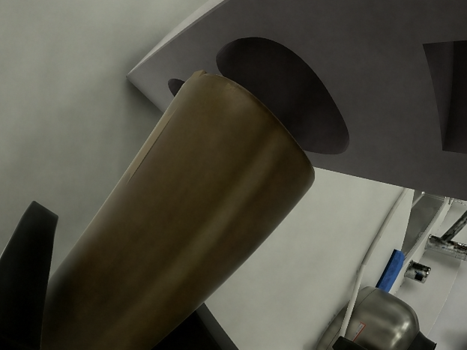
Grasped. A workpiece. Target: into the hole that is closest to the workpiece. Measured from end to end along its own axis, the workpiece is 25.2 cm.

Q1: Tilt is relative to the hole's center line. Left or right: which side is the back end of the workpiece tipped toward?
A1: Left
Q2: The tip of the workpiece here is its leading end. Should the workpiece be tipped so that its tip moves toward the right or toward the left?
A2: Its tip should move toward the left.
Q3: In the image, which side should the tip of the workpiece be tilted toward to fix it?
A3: Left
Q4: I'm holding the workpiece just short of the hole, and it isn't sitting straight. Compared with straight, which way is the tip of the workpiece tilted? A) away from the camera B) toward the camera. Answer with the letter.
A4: B
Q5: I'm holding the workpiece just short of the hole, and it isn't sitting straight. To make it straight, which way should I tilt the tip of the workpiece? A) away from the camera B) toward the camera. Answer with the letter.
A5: A
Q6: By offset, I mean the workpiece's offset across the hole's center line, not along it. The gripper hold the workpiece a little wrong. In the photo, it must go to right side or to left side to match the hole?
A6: Right side
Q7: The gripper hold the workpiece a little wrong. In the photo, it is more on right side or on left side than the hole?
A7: Left side
